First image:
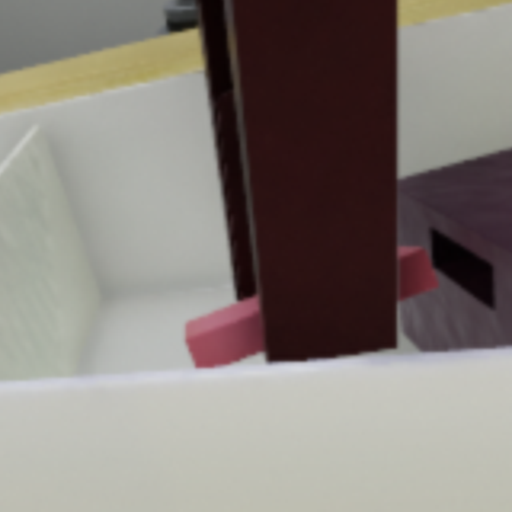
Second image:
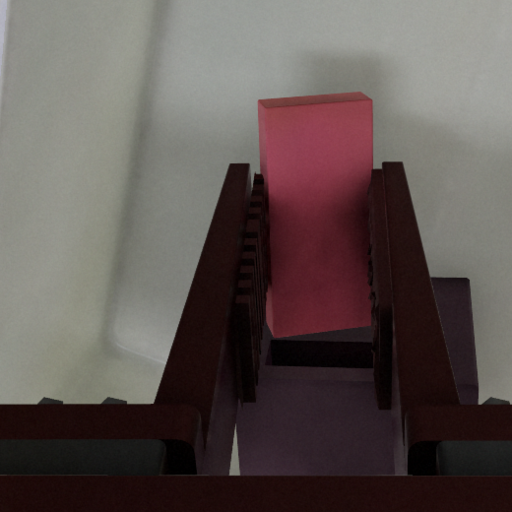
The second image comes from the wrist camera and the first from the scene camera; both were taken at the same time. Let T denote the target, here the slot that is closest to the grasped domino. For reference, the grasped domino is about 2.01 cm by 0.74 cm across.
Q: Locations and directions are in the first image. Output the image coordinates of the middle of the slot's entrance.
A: (460, 266)
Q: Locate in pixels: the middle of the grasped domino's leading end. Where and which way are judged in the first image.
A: (411, 263)
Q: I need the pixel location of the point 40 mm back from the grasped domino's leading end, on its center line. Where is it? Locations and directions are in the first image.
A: (215, 338)
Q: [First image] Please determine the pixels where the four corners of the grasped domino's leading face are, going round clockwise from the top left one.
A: (387, 244), (425, 247), (440, 286), (399, 277)
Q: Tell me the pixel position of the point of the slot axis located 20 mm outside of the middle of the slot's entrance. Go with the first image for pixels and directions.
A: (356, 292)
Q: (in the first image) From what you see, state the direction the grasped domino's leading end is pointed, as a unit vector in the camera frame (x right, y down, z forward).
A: [0.92, -0.37, -0.12]
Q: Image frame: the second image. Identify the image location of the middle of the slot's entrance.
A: (321, 353)
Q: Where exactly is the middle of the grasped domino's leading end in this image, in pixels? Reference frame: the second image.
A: (319, 324)
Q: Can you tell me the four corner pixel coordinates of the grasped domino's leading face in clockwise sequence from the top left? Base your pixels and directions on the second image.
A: (266, 322), (363, 310), (374, 325), (273, 338)
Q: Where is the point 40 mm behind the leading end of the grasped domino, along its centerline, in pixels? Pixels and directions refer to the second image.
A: (315, 126)
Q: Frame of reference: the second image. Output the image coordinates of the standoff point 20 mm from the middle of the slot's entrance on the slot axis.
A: (317, 267)
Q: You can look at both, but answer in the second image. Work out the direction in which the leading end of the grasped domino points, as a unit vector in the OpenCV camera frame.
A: [0.03, 0.95, 0.30]
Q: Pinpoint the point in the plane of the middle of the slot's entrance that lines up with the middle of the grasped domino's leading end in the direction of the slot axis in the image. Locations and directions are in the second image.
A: (321, 362)
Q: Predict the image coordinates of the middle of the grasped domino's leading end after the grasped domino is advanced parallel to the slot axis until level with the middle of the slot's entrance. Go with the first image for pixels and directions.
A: (458, 251)
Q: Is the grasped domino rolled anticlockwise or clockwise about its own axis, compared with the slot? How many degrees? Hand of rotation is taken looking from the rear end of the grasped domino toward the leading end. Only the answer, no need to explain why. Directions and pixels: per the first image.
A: Anticlockwise, 20°
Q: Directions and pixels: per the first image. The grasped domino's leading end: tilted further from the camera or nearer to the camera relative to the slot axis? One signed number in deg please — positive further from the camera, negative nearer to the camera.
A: -4
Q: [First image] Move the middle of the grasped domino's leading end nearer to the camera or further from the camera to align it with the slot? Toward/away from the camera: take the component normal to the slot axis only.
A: Further
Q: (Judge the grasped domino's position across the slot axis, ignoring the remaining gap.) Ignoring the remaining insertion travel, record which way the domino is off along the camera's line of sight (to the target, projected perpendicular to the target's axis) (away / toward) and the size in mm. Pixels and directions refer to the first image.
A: Toward, 1 mm
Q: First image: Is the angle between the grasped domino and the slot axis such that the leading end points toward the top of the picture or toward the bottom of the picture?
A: Up
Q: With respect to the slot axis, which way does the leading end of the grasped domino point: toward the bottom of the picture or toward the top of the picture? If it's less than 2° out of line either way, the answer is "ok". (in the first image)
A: Up
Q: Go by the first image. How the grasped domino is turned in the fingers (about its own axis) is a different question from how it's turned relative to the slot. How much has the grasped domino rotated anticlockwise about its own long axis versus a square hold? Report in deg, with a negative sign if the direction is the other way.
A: 16
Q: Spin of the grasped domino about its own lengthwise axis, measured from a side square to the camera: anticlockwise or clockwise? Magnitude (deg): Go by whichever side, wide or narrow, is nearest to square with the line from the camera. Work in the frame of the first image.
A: Clockwise, 11°
